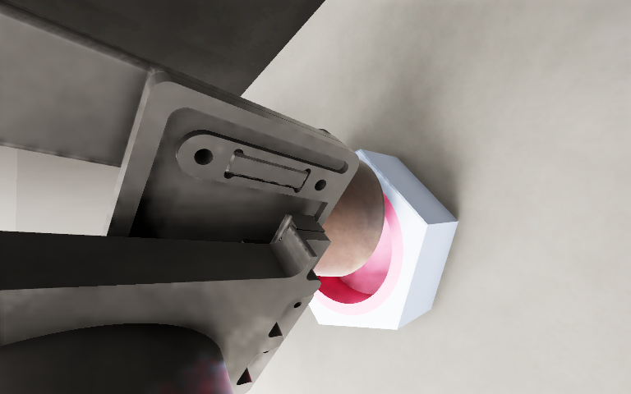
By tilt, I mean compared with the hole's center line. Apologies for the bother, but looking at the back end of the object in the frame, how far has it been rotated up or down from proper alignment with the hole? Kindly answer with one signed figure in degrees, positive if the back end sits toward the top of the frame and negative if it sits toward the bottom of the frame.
+9°
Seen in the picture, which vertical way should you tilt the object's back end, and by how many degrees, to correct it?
Down, 9°
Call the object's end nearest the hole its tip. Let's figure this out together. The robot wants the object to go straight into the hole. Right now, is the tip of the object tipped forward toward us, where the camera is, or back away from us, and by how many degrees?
Forward toward us, 4 degrees.
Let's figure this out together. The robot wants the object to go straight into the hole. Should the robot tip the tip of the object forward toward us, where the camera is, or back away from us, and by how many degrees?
Back away from us, 4 degrees.
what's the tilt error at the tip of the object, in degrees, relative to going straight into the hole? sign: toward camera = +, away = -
+4°
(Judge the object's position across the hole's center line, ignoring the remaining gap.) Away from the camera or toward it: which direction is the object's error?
Toward the camera.
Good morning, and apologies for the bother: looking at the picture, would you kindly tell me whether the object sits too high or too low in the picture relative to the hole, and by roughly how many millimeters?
Too high, by 19 mm
